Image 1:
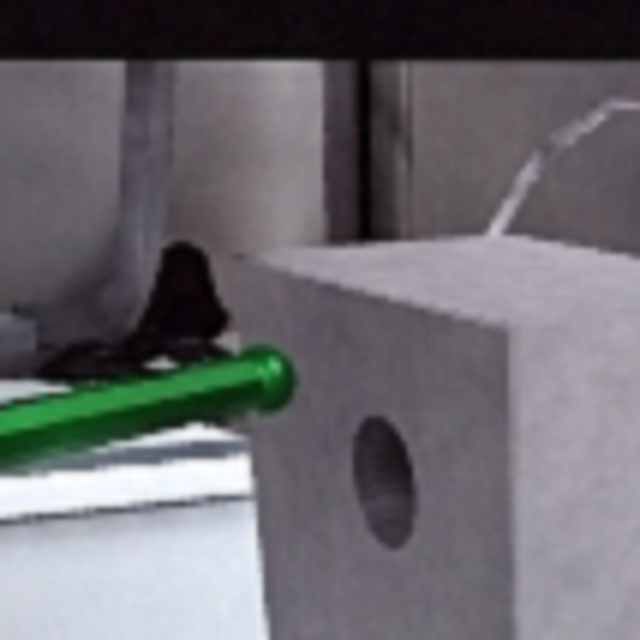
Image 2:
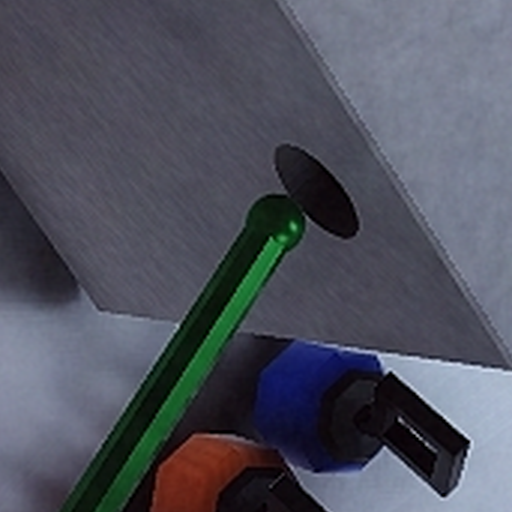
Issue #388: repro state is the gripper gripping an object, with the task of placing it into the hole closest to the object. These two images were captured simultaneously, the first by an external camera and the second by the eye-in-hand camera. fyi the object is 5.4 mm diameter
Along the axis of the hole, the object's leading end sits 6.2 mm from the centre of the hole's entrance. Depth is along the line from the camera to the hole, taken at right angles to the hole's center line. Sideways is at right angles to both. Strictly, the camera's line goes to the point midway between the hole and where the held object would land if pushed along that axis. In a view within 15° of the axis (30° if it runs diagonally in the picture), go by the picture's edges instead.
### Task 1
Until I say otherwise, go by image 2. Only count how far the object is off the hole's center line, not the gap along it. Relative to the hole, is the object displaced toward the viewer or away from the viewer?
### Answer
Toward the viewer
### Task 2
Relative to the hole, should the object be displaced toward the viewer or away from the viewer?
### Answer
Away from the viewer
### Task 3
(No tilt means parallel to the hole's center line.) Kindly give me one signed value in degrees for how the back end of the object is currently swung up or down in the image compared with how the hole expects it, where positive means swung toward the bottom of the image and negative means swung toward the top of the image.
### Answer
+16°
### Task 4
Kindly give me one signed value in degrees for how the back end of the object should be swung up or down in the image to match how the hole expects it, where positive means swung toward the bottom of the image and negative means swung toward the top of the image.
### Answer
-16°
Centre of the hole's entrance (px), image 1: [383, 482]
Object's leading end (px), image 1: [287, 375]
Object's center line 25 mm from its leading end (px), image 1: [26, 430]
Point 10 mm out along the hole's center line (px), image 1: [276, 499]
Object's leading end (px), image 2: [291, 199]
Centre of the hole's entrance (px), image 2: [315, 191]
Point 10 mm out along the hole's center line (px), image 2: [239, 258]
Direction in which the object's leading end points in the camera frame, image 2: [0.49, -0.78, 0.39]
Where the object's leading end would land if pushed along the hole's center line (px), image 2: [340, 156]
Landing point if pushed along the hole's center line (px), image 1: [354, 367]
